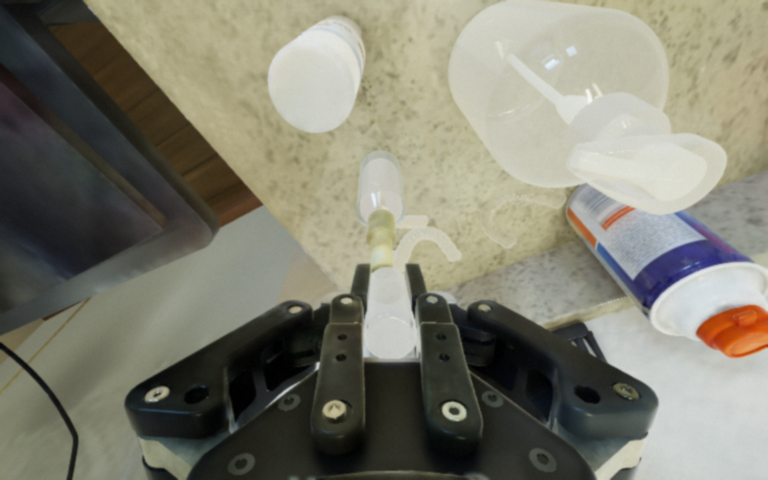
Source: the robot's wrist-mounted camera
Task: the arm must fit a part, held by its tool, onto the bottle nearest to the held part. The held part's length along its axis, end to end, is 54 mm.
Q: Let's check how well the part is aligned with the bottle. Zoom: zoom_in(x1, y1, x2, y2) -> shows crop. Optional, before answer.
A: zoom_in(320, 240, 460, 380)
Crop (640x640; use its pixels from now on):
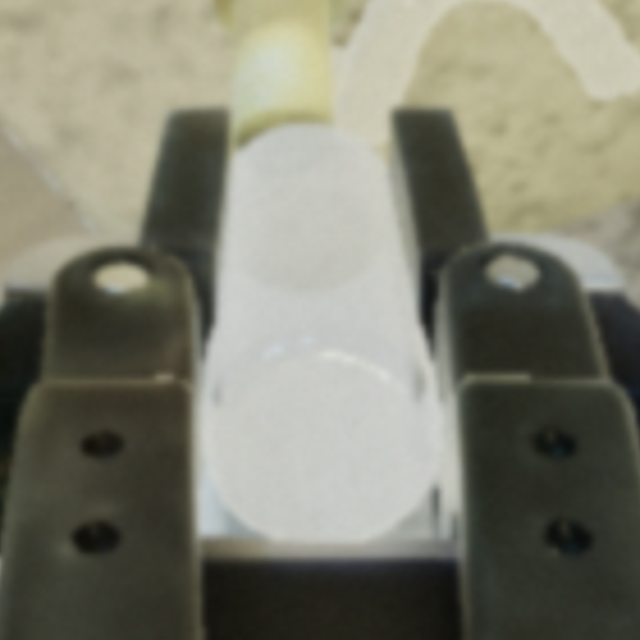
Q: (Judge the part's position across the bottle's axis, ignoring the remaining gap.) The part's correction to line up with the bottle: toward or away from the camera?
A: Toward
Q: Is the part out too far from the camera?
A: Yes
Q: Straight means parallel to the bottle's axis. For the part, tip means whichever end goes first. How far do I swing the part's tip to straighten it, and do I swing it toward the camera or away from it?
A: 25°, toward the camera
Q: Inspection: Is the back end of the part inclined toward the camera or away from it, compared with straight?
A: The back end is inclined 25° toward the camera.
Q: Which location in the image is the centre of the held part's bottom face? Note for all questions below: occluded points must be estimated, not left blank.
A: (305, 209)
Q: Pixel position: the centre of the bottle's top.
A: (284, 145)
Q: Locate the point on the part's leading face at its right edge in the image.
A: (397, 207)
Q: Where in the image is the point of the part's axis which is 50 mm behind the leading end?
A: (319, 414)
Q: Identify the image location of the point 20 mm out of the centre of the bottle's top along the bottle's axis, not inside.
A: (286, 272)
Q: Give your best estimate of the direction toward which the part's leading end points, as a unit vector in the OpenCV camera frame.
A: [-0.01, -0.21, 0.98]
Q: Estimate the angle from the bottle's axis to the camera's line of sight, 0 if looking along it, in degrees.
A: 42°
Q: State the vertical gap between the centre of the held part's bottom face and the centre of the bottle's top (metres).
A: 0.0051 m
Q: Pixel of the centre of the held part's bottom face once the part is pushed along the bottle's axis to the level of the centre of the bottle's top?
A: (305, 178)
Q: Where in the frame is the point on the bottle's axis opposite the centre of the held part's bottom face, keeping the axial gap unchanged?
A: (285, 175)
